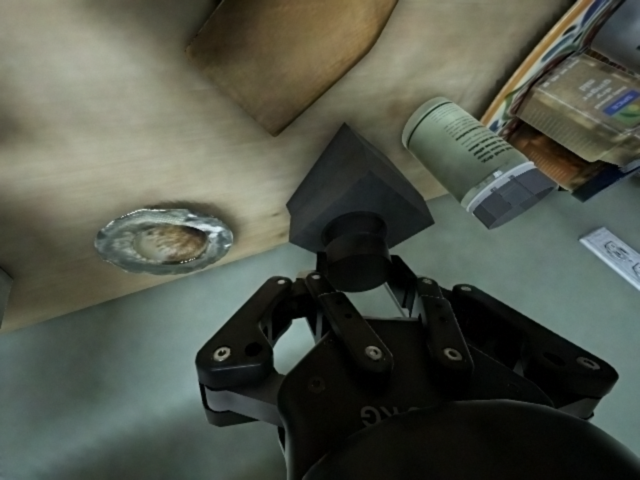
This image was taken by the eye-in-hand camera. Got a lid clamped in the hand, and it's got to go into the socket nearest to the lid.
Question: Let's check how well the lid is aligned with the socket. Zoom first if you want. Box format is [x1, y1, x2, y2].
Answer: [280, 180, 410, 310]
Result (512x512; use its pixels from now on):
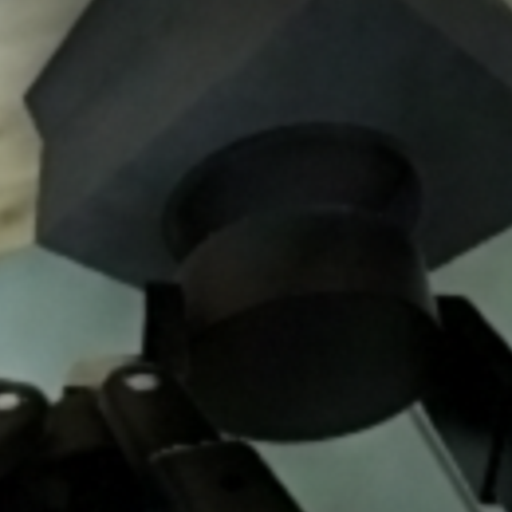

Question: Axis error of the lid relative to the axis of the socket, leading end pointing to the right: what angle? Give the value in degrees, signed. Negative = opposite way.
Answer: -1

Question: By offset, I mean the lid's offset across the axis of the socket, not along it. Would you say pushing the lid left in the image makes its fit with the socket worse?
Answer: Yes

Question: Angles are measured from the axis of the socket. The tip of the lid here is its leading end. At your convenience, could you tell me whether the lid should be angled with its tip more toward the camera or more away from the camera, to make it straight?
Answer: Toward
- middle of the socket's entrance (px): (296, 220)
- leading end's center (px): (295, 291)
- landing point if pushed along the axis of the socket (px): (284, 219)
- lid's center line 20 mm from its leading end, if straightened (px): (308, 382)
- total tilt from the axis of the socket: 5°
